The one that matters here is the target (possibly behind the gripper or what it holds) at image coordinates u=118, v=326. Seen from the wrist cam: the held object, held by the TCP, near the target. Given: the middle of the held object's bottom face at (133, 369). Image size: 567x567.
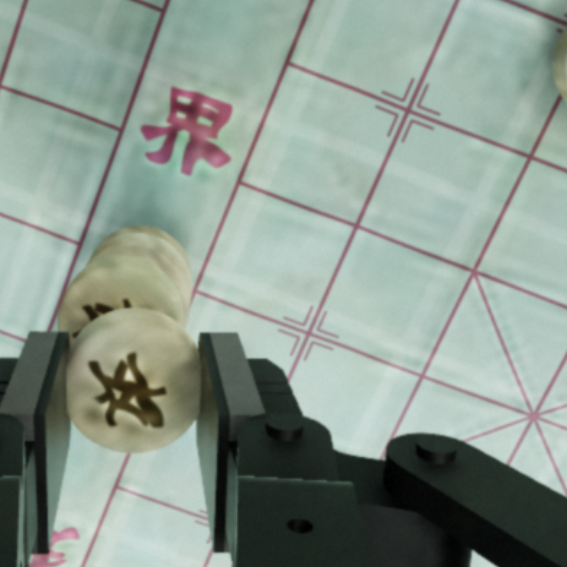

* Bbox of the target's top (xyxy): [56, 266, 180, 384]
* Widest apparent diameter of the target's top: 125 px
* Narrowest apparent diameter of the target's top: 117 px
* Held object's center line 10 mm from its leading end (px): (133, 392)
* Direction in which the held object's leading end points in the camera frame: [-0.04, -0.30, 0.95]
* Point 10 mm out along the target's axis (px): (112, 344)
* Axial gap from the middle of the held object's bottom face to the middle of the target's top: 13.9 mm
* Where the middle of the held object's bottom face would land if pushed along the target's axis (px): (140, 343)
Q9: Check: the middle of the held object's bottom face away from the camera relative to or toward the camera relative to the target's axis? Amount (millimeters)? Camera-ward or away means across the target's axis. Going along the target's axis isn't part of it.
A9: Away, 2.0 mm
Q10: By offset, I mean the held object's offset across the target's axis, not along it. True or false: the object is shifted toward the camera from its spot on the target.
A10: False
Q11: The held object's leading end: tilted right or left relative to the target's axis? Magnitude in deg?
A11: Left, 5.4°
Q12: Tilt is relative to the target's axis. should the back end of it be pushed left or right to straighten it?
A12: left
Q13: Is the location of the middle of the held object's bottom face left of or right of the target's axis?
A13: Right
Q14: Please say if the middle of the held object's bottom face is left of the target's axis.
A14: No
